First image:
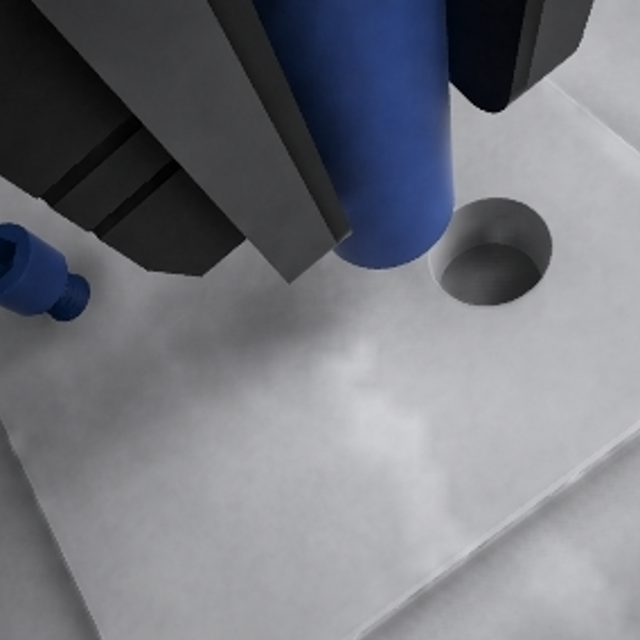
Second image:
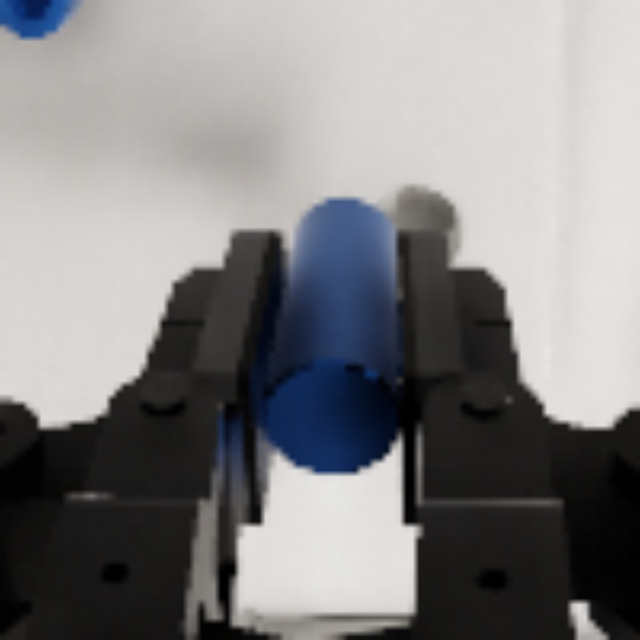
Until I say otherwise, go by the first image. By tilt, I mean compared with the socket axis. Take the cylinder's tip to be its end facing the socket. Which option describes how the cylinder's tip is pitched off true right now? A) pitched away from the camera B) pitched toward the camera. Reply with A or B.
A
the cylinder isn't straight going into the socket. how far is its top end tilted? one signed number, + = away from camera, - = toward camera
-2.7°
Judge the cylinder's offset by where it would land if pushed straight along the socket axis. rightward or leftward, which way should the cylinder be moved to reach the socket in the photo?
rightward
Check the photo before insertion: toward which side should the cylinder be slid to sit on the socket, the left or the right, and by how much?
The right, 12 mm
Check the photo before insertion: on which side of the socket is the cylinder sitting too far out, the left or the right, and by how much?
The left, 12 mm
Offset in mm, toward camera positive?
1 mm
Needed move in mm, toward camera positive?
-1 mm
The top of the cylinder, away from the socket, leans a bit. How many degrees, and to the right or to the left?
1.8° to the right
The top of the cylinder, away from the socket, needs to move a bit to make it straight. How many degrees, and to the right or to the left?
1.8° to the left
